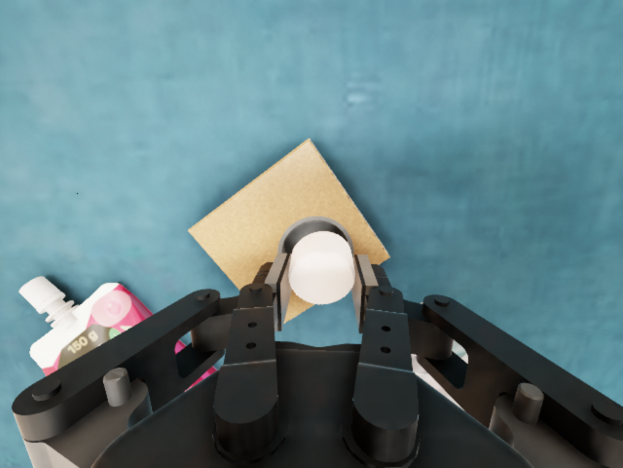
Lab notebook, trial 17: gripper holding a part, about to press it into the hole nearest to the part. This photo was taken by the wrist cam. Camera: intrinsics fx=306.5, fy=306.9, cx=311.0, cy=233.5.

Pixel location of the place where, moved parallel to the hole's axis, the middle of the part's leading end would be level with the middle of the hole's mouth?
[321, 253]

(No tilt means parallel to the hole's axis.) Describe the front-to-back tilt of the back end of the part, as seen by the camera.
Leaning away from the camera

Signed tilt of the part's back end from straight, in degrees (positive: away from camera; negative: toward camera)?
+10.4°

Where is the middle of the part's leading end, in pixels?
[321, 257]

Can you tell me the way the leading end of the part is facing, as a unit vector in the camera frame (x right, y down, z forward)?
[0.04, -0.47, 0.88]

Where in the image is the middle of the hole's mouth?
[315, 252]

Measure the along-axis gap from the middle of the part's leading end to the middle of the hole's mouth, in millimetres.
5.9 mm

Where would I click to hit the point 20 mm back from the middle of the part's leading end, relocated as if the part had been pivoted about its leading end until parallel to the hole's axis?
[321, 273]
